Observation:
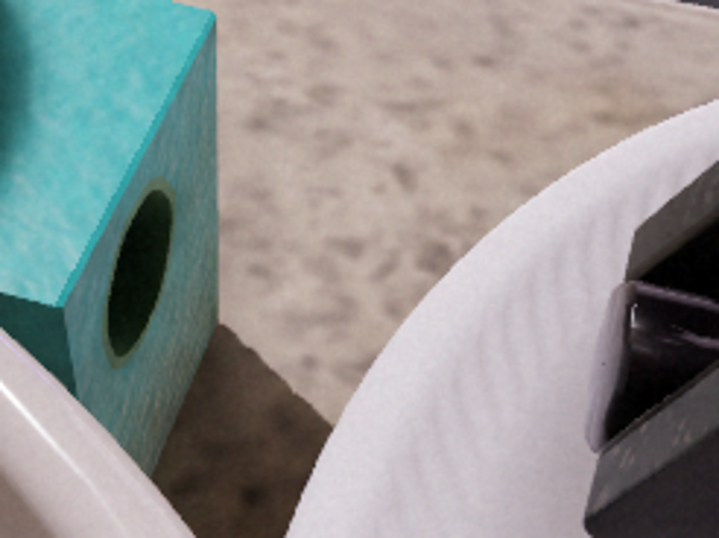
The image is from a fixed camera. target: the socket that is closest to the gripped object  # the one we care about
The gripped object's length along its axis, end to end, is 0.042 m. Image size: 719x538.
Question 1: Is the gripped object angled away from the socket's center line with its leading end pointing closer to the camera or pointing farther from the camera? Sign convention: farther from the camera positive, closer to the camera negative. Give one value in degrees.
-1
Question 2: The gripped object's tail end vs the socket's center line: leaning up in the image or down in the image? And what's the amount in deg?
down, 1°
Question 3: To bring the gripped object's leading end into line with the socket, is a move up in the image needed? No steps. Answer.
no
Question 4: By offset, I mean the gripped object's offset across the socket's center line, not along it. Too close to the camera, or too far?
Too close.
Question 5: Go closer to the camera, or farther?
Farther.
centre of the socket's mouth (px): (140,274)
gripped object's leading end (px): (596,361)
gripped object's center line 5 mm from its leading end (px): (656,377)
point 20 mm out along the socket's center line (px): (341,324)
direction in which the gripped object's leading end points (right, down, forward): [-0.96, -0.27, 0.12]
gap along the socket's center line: 43 mm
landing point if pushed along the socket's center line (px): (119,241)
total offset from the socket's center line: 10 mm
